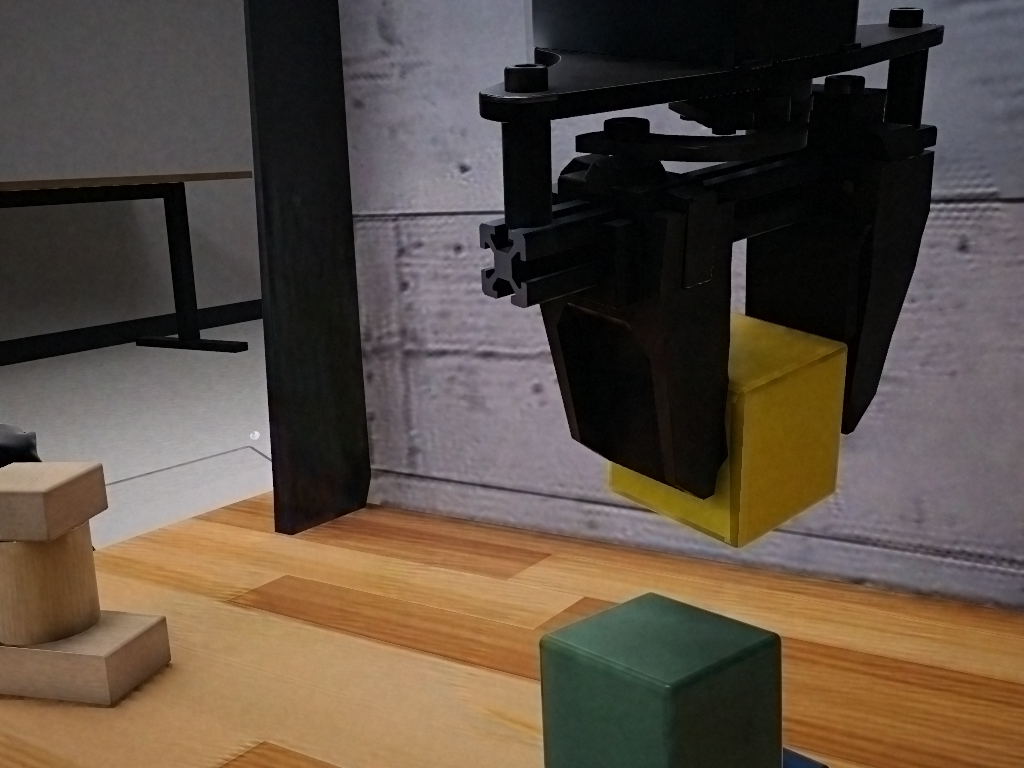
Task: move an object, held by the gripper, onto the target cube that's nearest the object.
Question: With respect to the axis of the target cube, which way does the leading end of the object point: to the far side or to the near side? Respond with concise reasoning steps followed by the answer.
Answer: If it were straight, the object would be seen about 74° from end-on
It's seen about 62° from end-on
Its back end leans 74 - 62 = 12° to the near side, so its leading end points to the far side
Final answer: Far side

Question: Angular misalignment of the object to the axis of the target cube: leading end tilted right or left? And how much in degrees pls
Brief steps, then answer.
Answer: Leading end at (720, 493)
10 mm back along its center line: (722, 443)
If it were straight, that would be at (719, 439)
The difference has a component of 2.5 px right
At about 5.72 px/mm, that's 2.5 / 5.72 = 0.4 mm
Its back end leans asin(0.4 / 10) = 2° that way, so its leading end points left
Final answer: 2° left

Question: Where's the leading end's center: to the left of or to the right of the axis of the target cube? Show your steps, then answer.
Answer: Leading end at (720, 493), target cube at (658, 633)
Gap along the axis ≈ 19.2 mm
Pushed straight on, it lands at (722, 594)
Its miss has a component of 64.9 px right
Scale that way ≈ 5.74 px/mm
Offset = 64.9 / 5.74 = 11.3 mm
Final answer: Right

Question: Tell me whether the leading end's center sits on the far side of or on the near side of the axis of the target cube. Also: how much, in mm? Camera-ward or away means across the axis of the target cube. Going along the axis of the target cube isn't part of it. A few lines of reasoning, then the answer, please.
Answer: Leading end at (720, 493), target cube at (658, 633)
Gap along the axis ≈ 19.2 mm
Pushed straight on, it lands at (722, 594)
Its miss has a component of 39.2 px to the far side
Scale that way ≈ 2.19 px/mm
Offset = 39.2 / 2.19 = 17.9 mm
Final answer: 17.9 mm to the far side

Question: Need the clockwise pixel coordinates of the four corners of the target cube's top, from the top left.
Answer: (534, 634), (650, 587), (785, 631), (668, 688)

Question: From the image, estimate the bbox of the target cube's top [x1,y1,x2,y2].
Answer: [534, 587, 785, 688]

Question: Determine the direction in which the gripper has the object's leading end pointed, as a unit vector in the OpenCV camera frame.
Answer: [0.04, 0.92, 0.39]

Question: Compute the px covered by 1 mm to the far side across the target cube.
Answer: 2.4

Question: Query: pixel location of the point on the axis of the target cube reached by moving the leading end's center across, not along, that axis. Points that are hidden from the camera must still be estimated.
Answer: (655, 524)
